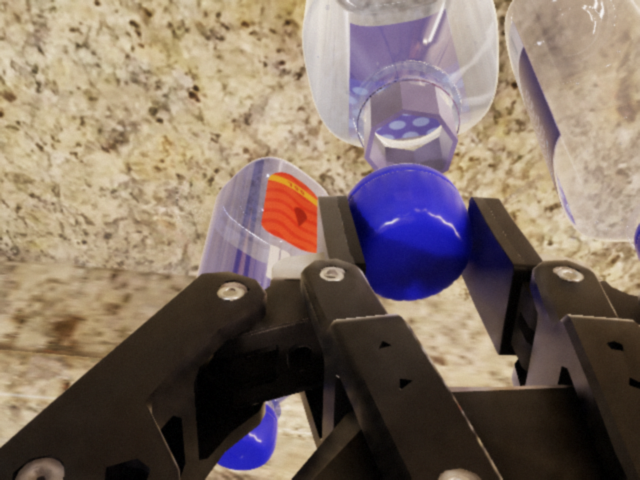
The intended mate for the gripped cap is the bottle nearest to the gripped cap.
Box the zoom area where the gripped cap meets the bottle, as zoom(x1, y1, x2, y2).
zoom(300, 40, 540, 280)
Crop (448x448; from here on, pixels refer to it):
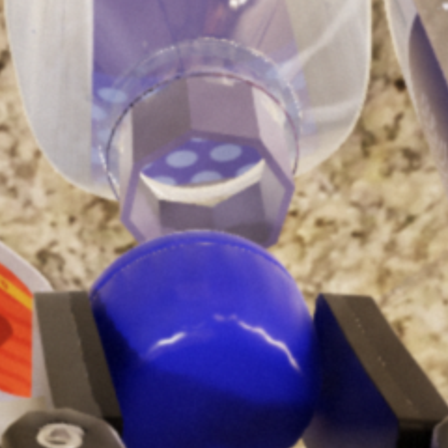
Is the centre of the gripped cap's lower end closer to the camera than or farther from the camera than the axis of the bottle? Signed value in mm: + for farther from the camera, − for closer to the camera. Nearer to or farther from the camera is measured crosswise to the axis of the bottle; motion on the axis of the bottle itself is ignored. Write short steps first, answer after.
Leading end at (187, 321), bottle at (206, 204)
Gap along the axis ≈ 24.4 mm
Pushed straight on, it lands at (179, 221)
Its miss has a component of 13.3 px farther from the camera
Scale that way ≈ 5.45 px/mm
Offset = 13.3 / 5.45 = 2.4 mm
=> 2.4
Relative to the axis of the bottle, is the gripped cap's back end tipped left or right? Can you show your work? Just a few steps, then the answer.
Leading end at (187, 321)
20 mm back along its center line: (209, 412)
If it were straight, that would be at (195, 420)
The difference has a component of 15.0 px right
At about 7.93 px/mm, that's 15.0 / 7.93 = 1.9 mm
Its back end leans asin(1.9 / 20) = 5° that way, so its leading end points left
=> right
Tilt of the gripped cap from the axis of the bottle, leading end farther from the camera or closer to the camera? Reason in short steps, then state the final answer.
If it were straight, the gripped cap would be seen about 39° from end-on
It's seen about 36° from end-on
Its back end leans 39 - 36 = 3° closer to the camera, so its leading end points farther from the camera
=> farther
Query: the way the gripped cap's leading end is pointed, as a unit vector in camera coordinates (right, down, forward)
[-0.05, -0.61, 0.79]
